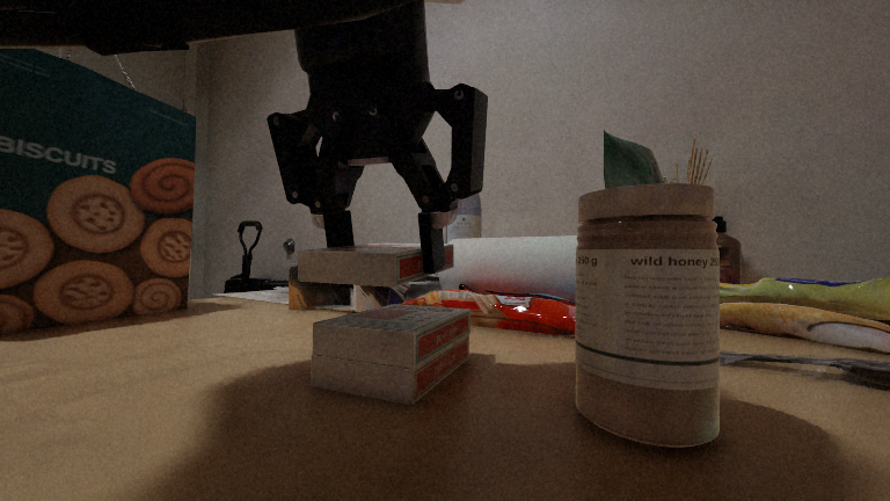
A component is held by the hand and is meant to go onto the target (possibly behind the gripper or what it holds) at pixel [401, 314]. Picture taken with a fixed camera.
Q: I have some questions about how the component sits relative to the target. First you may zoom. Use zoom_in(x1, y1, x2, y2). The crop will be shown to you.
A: zoom_in(220, 120, 530, 430)
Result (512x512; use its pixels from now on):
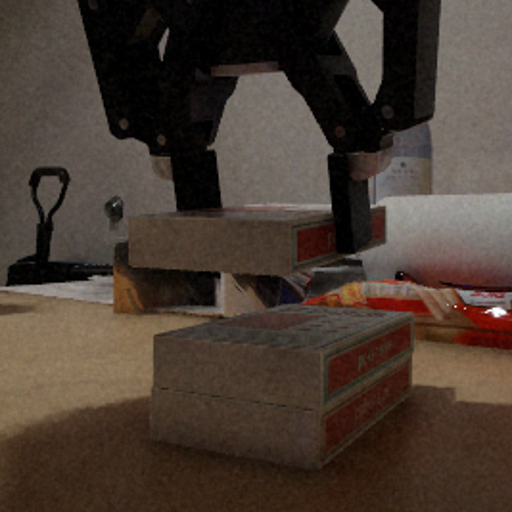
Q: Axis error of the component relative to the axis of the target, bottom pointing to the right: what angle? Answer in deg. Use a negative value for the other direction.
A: 1.8
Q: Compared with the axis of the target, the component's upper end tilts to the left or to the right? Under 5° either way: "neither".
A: neither
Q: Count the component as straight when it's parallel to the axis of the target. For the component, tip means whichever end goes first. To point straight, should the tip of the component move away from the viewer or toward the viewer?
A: toward
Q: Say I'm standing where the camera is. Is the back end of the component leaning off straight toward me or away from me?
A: Toward
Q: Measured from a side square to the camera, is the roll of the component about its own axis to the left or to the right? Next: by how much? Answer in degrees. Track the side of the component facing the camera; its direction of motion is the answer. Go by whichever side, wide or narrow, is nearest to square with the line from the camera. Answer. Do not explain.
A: 31.2° left
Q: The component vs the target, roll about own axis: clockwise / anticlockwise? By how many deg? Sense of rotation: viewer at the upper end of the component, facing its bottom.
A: 0.9° anticlockwise
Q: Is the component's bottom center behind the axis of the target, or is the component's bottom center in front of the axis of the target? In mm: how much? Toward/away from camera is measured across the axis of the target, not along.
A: Can't tell exactly from this view: somewhere between 1.0 mm behind and 21.0 mm behind. I'd look again from closer, or from another side.
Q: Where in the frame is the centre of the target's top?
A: (300, 321)
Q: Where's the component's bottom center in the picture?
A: (274, 254)
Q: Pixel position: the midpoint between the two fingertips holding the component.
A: (277, 255)
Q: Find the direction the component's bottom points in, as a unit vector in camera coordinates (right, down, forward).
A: [0.01, 1.00, 0.07]
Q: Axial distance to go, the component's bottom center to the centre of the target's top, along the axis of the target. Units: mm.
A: 26.3 mm
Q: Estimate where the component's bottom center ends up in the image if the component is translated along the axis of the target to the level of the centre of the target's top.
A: (273, 318)
